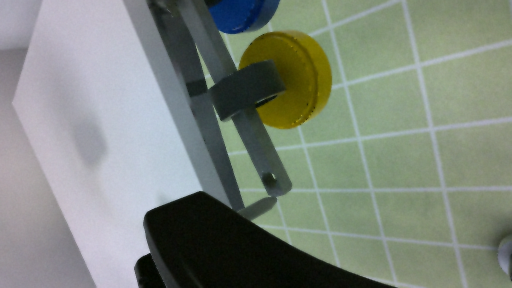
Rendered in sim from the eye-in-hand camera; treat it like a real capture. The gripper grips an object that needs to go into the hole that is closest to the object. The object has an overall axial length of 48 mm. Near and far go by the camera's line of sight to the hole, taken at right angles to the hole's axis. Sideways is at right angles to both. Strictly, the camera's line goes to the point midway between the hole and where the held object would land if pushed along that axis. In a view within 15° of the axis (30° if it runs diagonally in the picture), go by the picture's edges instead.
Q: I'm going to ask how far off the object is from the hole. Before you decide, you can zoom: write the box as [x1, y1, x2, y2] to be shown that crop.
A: [230, 140, 330, 240]
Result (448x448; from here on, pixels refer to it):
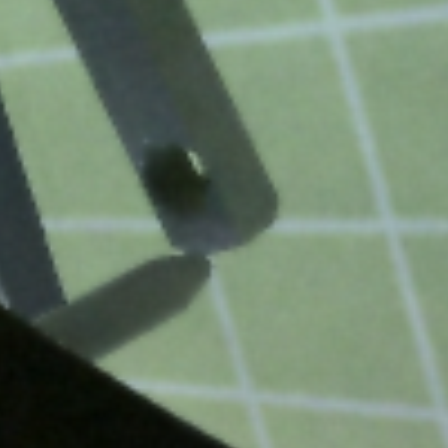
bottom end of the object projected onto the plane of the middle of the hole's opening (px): (223, 250)
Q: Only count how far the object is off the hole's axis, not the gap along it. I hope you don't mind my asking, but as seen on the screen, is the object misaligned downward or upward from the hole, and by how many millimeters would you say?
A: Downward, 7.7 mm
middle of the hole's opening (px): (174, 179)
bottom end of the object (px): (205, 264)
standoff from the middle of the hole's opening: 2.8 mm
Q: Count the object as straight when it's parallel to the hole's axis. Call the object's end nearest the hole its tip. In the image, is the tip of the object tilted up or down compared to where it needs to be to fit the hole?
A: down
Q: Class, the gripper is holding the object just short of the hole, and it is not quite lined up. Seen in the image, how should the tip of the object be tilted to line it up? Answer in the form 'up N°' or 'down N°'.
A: up 6°
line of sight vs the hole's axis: 46°
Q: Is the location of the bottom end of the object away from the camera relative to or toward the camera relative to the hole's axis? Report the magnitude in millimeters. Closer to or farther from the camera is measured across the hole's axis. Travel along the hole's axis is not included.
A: 0.0 mm
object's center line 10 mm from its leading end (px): (126, 307)
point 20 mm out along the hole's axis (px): (25, 277)
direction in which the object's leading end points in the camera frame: [0.70, -0.25, 0.66]
